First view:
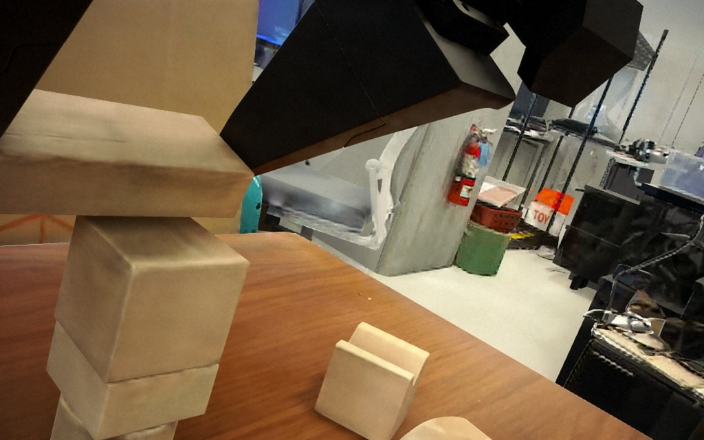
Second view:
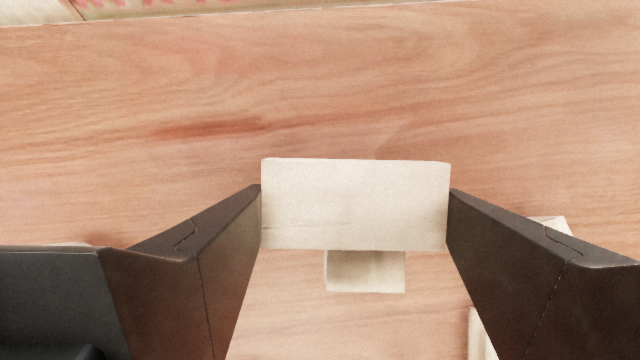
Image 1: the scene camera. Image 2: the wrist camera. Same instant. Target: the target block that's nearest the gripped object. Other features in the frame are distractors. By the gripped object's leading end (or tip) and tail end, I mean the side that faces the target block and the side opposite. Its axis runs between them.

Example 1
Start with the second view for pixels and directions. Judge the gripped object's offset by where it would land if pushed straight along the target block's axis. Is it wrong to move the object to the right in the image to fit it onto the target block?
No

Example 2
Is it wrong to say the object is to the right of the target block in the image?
Yes

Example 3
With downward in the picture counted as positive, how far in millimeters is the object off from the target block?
-19.7 mm

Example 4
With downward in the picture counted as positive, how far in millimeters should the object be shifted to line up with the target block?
+19.7 mm

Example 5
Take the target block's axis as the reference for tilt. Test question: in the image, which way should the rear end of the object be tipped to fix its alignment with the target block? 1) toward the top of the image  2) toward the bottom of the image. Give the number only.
1

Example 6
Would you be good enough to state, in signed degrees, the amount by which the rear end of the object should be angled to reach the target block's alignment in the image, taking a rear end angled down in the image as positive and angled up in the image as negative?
-14°

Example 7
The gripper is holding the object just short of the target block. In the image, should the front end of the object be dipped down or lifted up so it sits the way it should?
down
